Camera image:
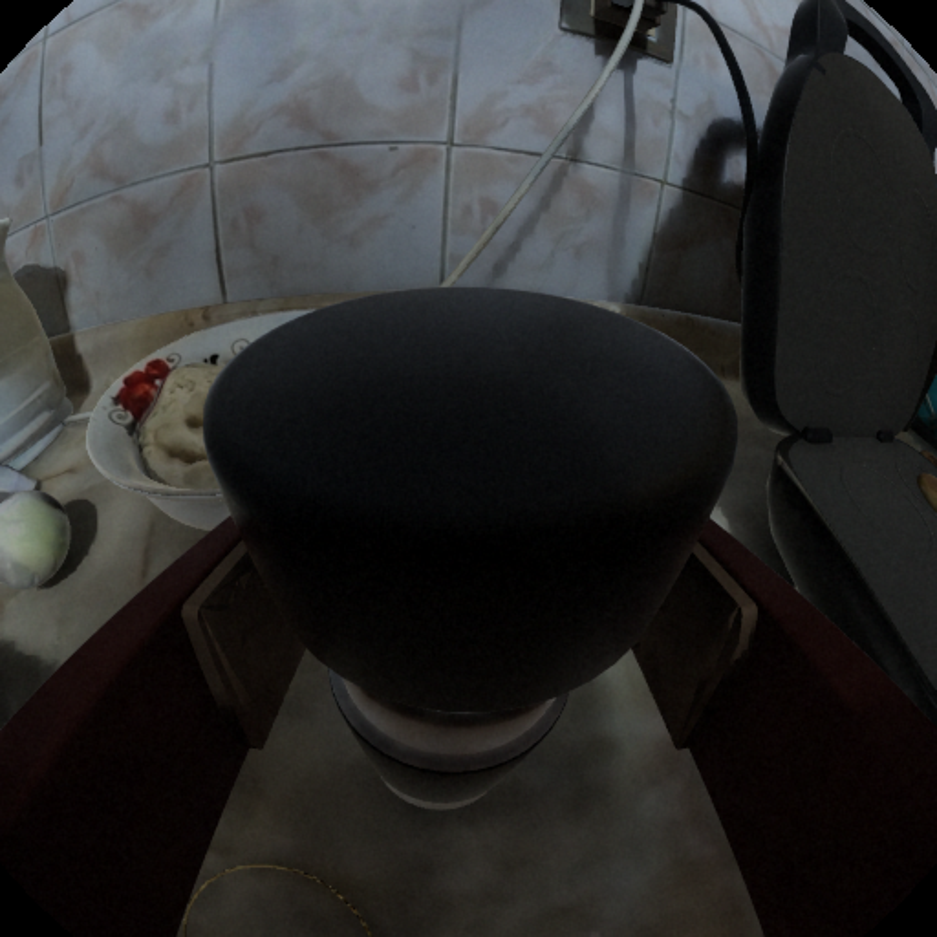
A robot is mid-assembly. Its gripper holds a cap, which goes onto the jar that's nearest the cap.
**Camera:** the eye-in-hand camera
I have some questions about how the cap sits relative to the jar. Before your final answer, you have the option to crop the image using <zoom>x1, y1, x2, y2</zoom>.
<zoom>140, 280, 710, 850</zoom>
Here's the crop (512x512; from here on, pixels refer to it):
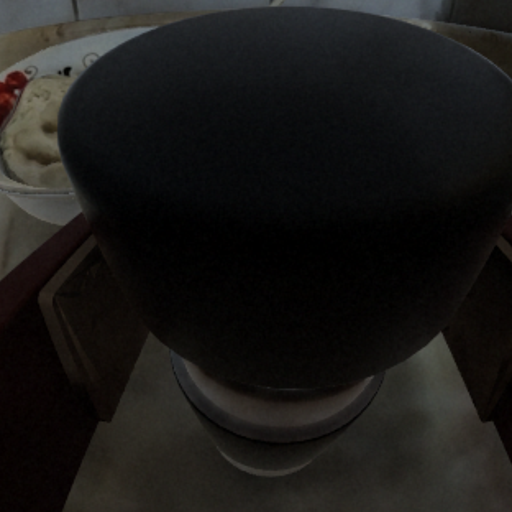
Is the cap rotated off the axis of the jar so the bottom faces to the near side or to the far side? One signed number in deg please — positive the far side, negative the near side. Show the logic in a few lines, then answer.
If it were straight, the cap would be seen about 45° from end-on
It's seen about 46° from end-on
Its top leans 46 - 45 = 1° to the far side, so its bottom points to the near side
Answer: -1
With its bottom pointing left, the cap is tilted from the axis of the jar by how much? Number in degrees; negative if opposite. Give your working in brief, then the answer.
Bottom at (295, 213)
20 mm back along its center line: (298, 78)
If it were straight, that would be at (308, 80)
The difference has a component of 10.3 px left
At about 9.34 px/mm, that's 10.3 / 9.34 = 1.1 mm
Its top leans asin(1.1 / 20) = 3° that way, so its bottom points right
Answer: -3
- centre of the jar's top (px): (286, 279)
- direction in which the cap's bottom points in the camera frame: [-0.02, 0.79, 0.61]
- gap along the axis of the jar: 15.6 mm
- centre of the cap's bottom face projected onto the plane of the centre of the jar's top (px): (288, 277)
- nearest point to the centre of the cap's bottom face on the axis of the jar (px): (292, 215)
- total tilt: 3°
